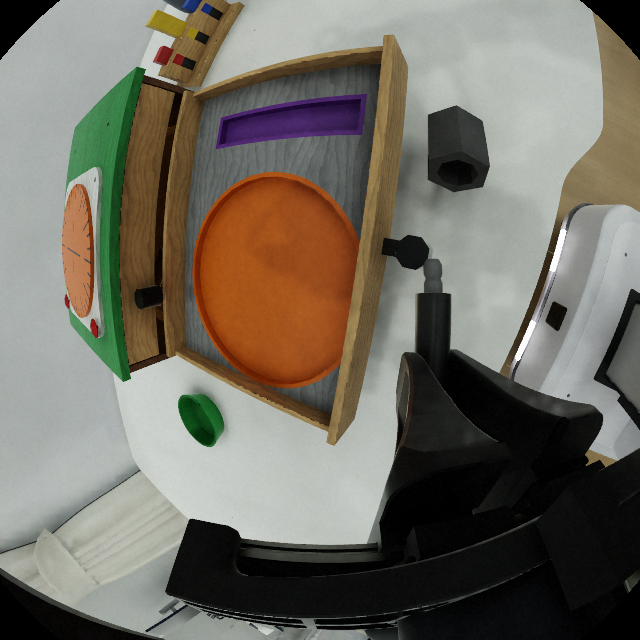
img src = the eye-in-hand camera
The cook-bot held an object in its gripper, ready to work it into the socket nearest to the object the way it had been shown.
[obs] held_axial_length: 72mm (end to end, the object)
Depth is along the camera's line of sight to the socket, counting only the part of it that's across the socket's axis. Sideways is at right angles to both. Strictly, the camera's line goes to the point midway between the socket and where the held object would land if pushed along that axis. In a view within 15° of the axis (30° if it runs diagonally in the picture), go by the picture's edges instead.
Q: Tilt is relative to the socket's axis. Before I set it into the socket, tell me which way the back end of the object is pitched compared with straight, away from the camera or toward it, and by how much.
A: Away from the camera by 13°

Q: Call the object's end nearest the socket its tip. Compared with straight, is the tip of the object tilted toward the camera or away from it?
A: The tip is tilted 13° toward the camera.

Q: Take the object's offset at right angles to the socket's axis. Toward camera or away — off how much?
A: 4 mm away from the camera.

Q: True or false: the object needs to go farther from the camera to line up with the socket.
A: False

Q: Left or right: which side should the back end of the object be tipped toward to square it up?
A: Left

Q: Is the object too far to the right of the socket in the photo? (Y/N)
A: N

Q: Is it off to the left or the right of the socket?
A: left
